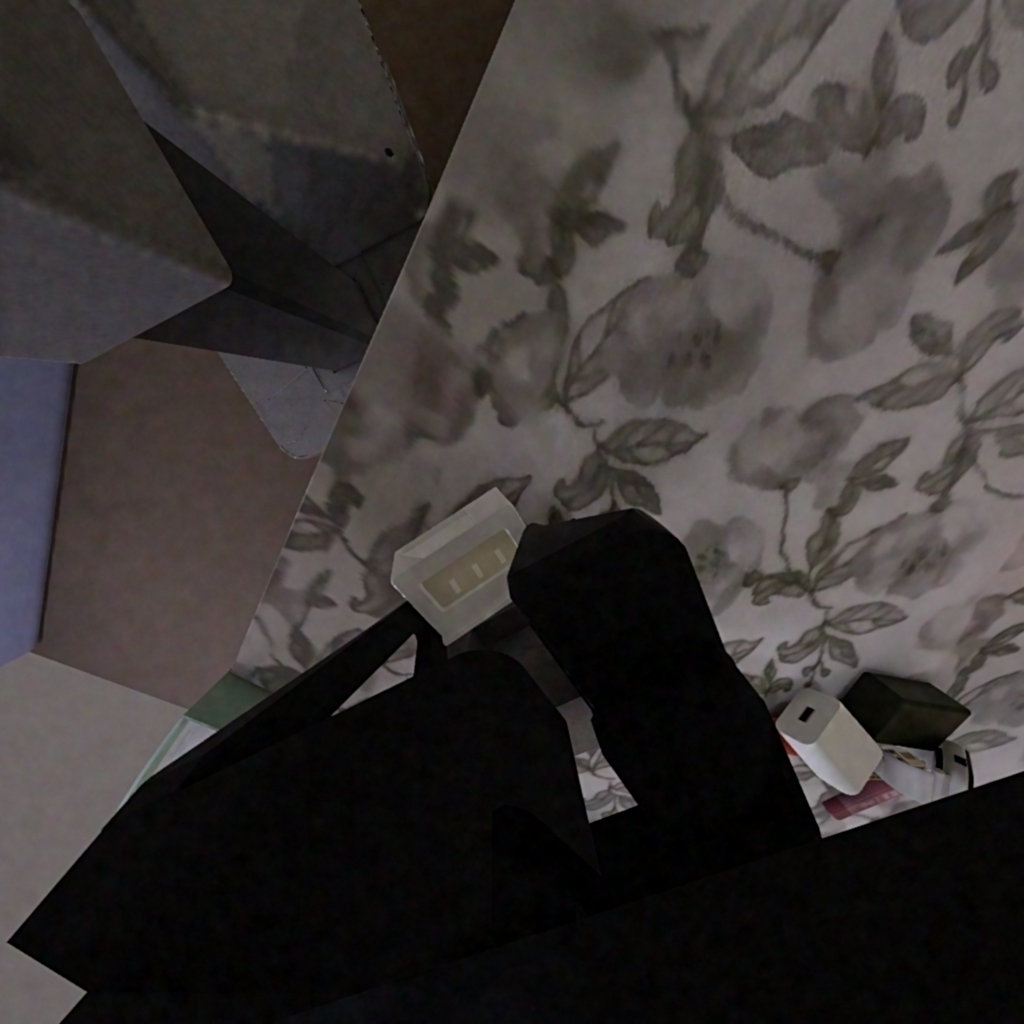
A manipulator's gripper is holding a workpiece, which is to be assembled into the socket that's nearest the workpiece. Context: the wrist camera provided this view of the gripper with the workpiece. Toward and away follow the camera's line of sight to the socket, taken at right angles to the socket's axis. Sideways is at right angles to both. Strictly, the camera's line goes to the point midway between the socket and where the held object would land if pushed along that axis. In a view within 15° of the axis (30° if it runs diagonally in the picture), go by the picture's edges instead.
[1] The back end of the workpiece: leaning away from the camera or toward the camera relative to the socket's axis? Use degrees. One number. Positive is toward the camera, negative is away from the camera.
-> 8
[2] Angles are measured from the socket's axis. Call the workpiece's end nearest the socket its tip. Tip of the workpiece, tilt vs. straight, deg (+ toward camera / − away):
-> -8°
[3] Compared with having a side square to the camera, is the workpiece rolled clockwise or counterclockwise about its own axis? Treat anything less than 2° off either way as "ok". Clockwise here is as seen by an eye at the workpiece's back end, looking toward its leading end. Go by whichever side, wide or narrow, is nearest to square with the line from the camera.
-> Clockwise
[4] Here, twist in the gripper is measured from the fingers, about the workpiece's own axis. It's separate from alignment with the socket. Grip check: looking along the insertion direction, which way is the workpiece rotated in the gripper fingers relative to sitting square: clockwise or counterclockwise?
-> Counterclockwise
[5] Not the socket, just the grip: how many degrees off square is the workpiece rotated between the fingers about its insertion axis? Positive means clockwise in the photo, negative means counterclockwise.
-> -12°
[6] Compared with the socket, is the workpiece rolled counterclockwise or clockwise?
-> Counterclockwise
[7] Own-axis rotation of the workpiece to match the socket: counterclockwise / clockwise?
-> Clockwise
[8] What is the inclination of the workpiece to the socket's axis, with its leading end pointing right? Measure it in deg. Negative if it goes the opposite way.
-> 0
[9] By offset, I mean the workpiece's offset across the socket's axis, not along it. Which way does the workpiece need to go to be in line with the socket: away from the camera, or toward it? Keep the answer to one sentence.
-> It needs to go toward the camera.
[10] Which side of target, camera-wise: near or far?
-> Far.
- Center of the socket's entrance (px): (520,626)
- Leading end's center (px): (493,591)
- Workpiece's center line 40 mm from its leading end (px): (436,516)
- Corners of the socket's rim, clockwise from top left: (470,629), (570,576), (586,622), (461,683)
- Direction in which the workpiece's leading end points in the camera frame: [0.48, 0.77, 0.42]
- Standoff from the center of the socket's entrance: 16.3 mm
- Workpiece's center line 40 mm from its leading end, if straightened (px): (433,514)
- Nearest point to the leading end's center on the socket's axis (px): (498,597)
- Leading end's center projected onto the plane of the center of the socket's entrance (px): (515,619)
